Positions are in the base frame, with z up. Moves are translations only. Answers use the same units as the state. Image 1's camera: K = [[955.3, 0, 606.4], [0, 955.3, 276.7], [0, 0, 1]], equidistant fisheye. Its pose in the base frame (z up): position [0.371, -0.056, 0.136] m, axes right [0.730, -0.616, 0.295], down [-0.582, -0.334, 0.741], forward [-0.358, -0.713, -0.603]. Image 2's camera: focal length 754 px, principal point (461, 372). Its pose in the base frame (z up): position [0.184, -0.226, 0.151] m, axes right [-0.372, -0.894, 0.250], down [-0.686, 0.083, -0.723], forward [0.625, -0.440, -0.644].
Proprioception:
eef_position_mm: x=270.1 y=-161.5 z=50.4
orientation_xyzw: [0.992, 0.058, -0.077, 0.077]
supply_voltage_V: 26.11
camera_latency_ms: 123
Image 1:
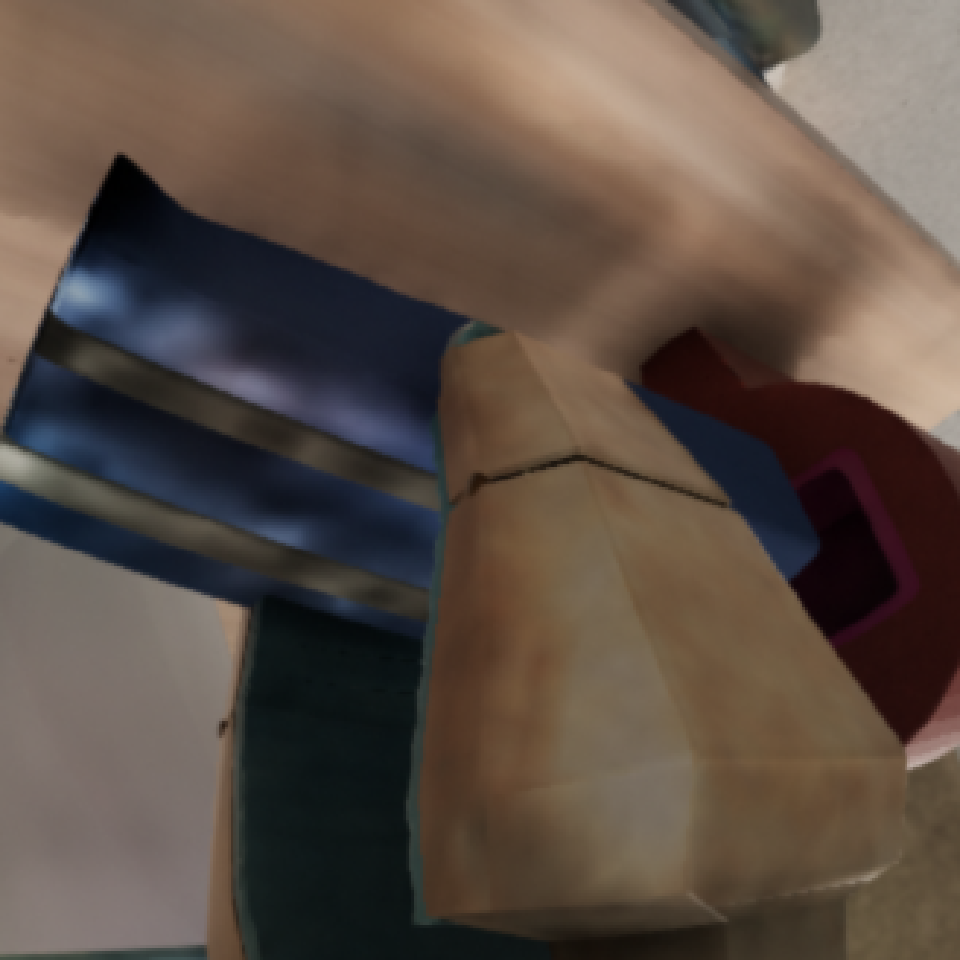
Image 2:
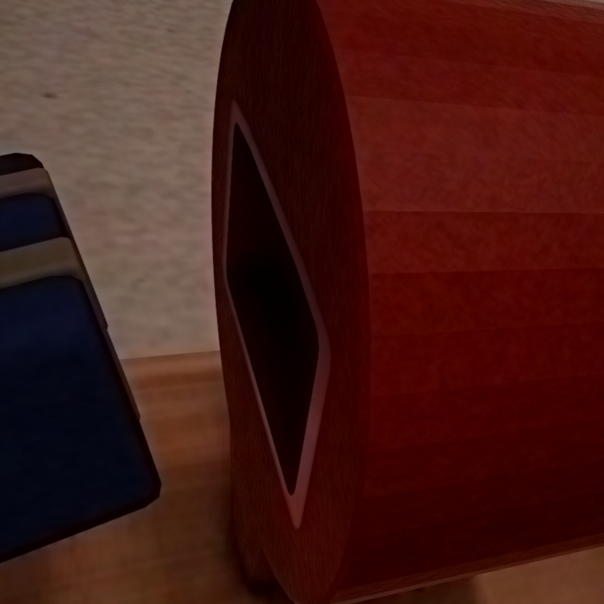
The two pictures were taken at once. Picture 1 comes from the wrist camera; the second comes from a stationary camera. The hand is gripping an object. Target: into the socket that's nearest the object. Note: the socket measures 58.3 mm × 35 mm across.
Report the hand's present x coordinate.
270.1
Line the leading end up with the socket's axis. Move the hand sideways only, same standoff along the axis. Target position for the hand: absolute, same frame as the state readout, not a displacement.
x=270.3 y=-161.5 z=50.9
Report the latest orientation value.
[0.992, 0.058, -0.077, 0.077]
